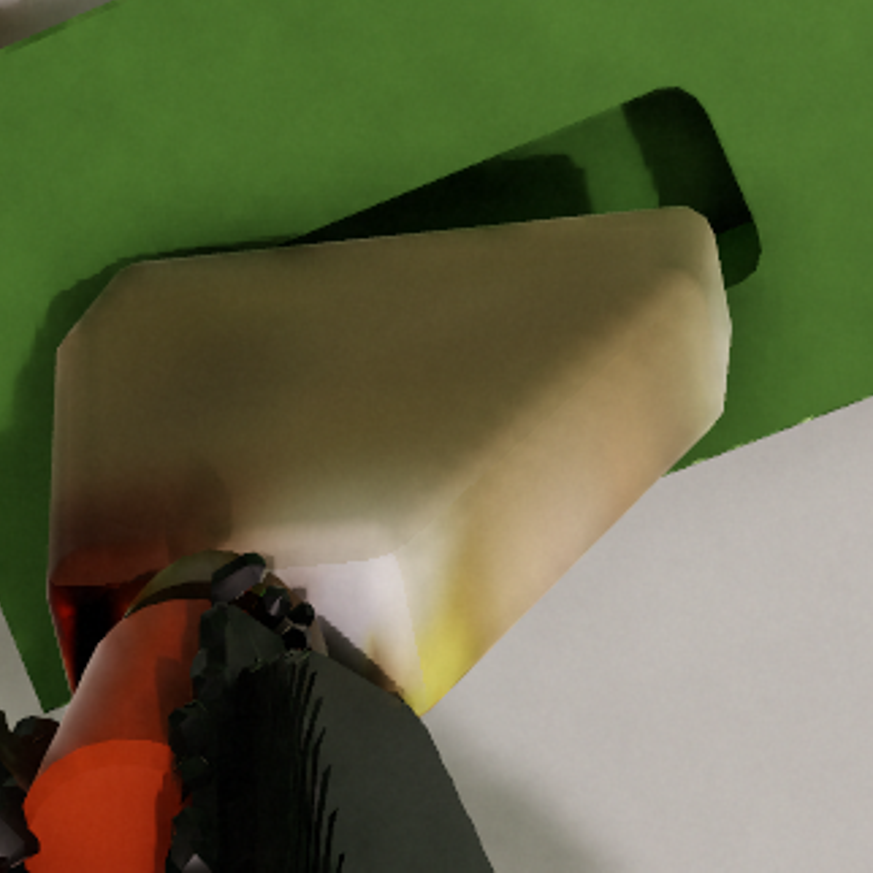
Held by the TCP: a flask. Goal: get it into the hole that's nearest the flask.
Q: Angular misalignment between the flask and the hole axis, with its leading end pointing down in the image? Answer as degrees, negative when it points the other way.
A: -12
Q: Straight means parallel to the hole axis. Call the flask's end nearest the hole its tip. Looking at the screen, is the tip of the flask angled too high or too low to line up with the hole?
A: Too high
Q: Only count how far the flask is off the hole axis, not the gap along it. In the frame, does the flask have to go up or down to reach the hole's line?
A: It has to go down in the frame.
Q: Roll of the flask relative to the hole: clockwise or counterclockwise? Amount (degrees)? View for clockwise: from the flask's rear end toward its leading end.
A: 14° clockwise
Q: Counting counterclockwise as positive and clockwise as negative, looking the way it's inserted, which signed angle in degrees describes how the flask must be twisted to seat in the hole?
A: 14°
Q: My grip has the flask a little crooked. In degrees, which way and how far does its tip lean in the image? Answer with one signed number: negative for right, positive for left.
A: -3°
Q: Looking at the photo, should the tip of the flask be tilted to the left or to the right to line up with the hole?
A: To the left.
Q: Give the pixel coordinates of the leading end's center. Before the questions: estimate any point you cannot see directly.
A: (419, 298)
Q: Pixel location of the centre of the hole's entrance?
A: (423, 297)
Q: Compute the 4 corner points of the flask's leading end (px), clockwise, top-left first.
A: (118, 257), (710, 195), (736, 341), (150, 393)
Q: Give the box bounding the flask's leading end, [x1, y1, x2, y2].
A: [118, 195, 736, 393]
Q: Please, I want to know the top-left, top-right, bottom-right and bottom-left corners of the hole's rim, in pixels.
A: (88, 323), (691, 74), (775, 271), (166, 511)
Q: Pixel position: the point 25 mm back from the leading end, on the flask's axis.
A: (318, 476)
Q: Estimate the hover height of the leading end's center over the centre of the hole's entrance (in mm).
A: 2.9
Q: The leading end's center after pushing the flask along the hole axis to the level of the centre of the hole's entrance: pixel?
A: (426, 289)
